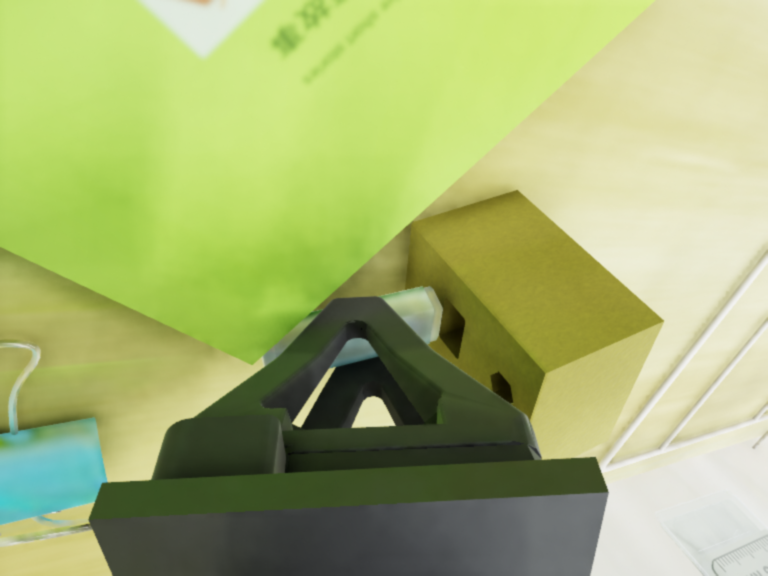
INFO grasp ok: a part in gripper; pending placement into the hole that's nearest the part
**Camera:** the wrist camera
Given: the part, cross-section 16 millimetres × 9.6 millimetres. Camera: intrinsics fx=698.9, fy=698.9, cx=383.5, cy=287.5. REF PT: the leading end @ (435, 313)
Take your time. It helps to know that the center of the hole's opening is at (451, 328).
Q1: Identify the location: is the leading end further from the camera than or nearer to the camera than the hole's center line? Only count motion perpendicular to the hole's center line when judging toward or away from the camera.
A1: further
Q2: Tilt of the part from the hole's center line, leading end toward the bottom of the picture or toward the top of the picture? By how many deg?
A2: down, 7°
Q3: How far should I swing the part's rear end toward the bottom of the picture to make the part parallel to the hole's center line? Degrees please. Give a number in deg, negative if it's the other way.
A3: 7
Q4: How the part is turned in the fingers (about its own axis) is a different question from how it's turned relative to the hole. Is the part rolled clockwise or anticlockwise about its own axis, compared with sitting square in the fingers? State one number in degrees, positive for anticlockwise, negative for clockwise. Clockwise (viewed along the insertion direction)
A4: -14
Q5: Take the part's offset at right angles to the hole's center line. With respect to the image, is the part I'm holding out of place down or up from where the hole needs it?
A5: up
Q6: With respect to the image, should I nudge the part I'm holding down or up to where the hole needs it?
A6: down
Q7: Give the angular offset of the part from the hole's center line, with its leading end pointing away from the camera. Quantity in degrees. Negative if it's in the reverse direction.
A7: -8
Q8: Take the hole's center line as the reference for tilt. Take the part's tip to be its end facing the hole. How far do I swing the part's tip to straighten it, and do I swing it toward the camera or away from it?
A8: 8°, away from the camera
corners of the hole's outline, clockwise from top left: (445, 296), (465, 320), (458, 360), (438, 336)
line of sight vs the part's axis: 73°
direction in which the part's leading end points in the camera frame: [0.95, -0.21, 0.24]
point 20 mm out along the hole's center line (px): (390, 352)
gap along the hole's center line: 2.1 mm
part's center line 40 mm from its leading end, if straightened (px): (308, 360)
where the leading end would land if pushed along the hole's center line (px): (441, 310)
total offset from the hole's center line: 6.1 mm
